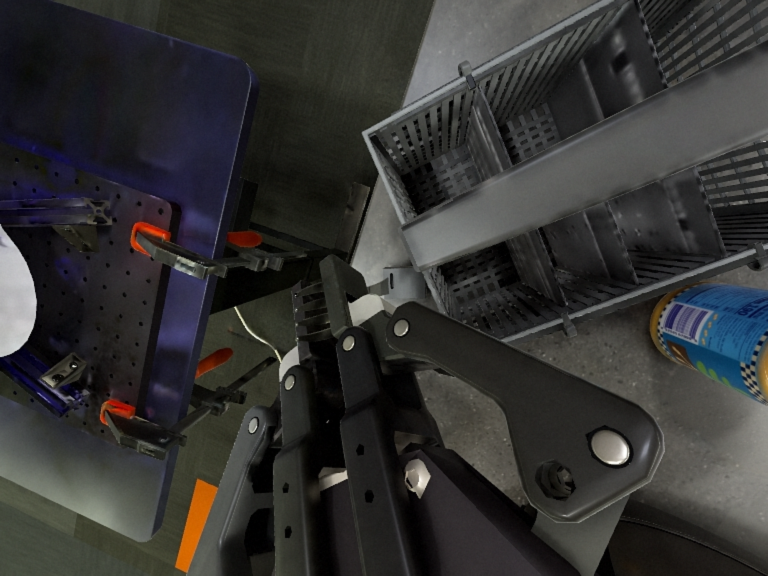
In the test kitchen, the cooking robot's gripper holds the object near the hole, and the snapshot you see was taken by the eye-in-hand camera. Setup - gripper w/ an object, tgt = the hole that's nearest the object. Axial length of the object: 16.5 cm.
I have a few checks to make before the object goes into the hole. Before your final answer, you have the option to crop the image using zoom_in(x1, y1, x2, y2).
zoom_in(340, 230, 440, 330)
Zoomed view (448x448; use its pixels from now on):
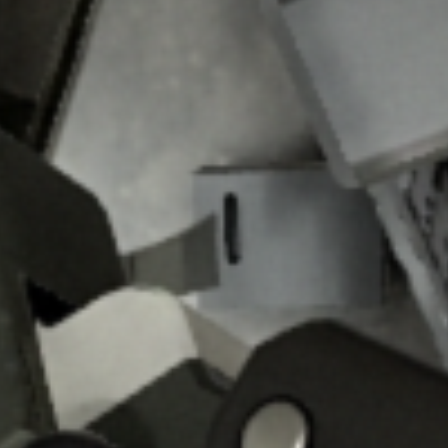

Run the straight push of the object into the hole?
No. Tilt the object's tail end 5° down in the image, pivoting on its leading end. Then push it straight in.
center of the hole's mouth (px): [231, 228]
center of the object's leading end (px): [214, 250]
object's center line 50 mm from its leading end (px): [160, 267]
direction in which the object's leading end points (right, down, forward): [0.18, -0.06, 0.98]

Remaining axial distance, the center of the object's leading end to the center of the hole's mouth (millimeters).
Unclear from nearly end-on: roughly 9 to 39 mm. A side view would help.
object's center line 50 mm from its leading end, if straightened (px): [168, 297]
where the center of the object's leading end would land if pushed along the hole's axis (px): [233, 230]
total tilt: 5°
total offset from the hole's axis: 0.7 mm
